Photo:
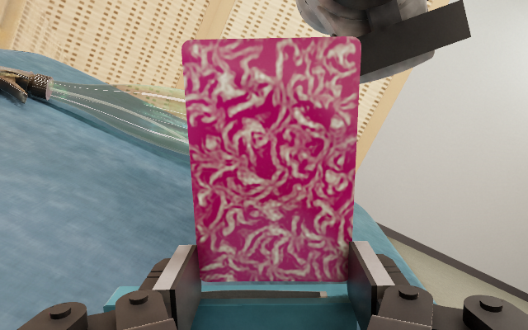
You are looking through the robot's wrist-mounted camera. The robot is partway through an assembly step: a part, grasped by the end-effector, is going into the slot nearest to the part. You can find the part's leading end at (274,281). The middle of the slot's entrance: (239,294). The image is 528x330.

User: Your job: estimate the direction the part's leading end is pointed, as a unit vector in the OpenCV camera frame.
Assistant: [0.02, 0.96, 0.29]
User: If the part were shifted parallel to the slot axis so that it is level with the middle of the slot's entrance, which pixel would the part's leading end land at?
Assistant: (274,295)
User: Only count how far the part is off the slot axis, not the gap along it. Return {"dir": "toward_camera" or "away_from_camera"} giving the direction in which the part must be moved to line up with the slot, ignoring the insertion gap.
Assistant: {"dir": "away_from_camera"}
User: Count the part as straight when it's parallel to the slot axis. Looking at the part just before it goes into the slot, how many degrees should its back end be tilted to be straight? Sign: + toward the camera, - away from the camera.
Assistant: -5°
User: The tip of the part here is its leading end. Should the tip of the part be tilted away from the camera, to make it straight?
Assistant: No
